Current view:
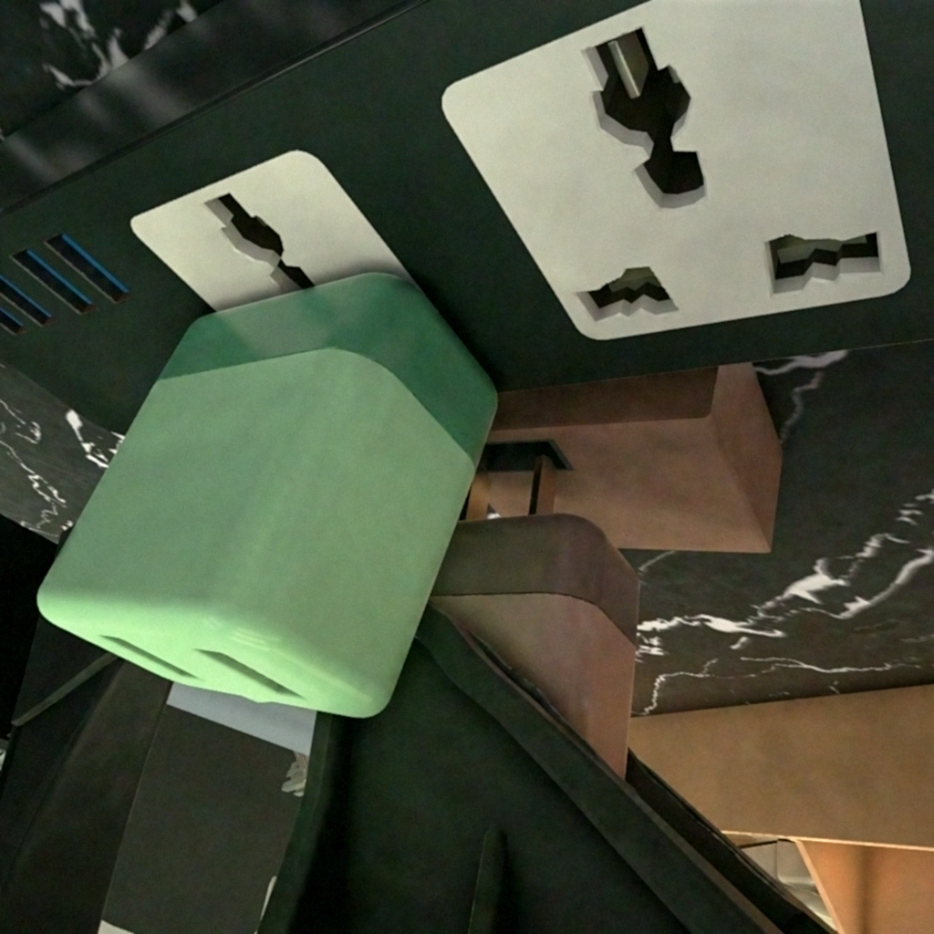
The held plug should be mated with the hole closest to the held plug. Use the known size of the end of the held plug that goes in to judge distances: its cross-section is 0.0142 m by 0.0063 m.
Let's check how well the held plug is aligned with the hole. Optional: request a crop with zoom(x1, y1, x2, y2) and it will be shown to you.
zoom(350, 350, 690, 690)
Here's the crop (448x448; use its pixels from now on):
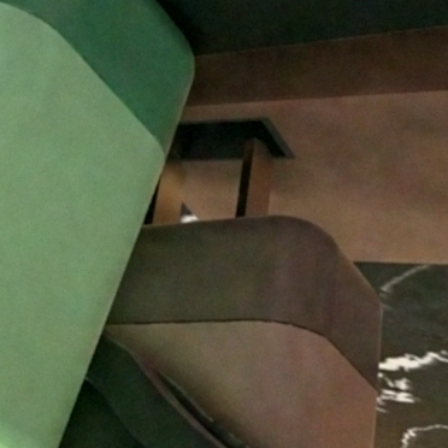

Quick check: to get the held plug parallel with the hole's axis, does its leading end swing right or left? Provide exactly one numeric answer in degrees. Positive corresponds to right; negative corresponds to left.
8

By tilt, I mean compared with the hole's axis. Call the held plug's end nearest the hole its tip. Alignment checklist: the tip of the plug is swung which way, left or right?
left

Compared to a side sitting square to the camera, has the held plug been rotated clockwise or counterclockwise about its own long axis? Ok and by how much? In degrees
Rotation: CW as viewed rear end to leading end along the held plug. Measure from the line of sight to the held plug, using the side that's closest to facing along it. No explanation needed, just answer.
Counterclockwise, 30°

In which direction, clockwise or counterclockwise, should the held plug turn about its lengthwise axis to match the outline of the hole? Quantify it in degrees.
Counterclockwise, 2°

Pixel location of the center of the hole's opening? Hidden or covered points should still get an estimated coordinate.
[219, 140]

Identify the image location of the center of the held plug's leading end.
[215, 151]

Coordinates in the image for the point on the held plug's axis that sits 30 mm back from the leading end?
[181, 373]

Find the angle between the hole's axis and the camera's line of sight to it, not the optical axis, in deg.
60°

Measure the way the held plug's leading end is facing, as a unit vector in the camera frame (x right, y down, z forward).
[0.16, -0.86, 0.48]

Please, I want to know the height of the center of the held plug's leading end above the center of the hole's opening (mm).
1.6 mm

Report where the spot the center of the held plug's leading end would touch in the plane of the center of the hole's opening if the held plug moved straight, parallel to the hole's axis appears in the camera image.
[219, 140]

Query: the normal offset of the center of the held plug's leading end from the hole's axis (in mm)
0.1 mm
